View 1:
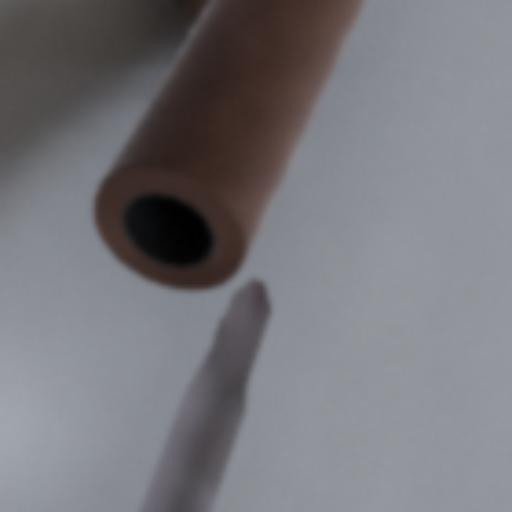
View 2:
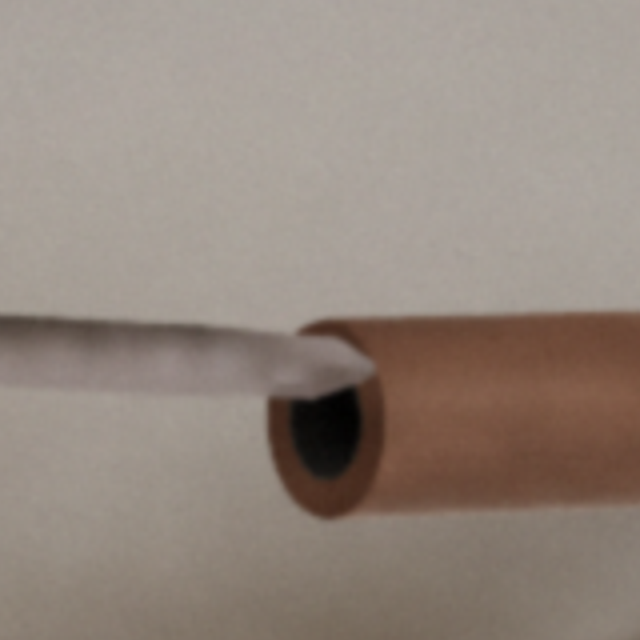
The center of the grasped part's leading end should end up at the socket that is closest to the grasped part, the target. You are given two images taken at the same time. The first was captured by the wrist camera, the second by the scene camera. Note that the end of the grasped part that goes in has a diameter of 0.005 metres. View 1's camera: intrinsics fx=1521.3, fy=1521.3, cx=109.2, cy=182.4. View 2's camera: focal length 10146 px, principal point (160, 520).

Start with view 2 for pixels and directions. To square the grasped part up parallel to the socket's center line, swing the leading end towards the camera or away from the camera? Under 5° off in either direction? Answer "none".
none
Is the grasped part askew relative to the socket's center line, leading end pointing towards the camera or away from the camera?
Away
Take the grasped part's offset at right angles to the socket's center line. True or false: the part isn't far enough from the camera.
True
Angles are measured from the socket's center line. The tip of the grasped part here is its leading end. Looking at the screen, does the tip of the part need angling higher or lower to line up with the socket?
Higher
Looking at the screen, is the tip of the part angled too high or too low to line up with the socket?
Too low
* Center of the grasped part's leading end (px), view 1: (257, 283)
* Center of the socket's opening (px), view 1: (168, 231)
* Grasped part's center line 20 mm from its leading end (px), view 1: (193, 459)
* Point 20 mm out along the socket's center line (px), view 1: (79, 397)
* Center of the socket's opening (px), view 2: (325, 419)
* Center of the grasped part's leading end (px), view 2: (371, 370)
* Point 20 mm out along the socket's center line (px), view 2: (95, 427)
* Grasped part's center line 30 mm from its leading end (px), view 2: (30, 354)
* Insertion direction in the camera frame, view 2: [0.81, -0.03, 0.59]
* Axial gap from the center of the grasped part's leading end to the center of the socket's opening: 2 mm
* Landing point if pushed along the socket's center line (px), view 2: (395, 369)
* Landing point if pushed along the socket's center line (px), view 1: (264, 267)
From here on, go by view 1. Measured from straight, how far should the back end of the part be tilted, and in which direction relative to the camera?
3°, away from the camera
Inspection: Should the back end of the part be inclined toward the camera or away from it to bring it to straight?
The back end should be inclined 3° away from the camera.
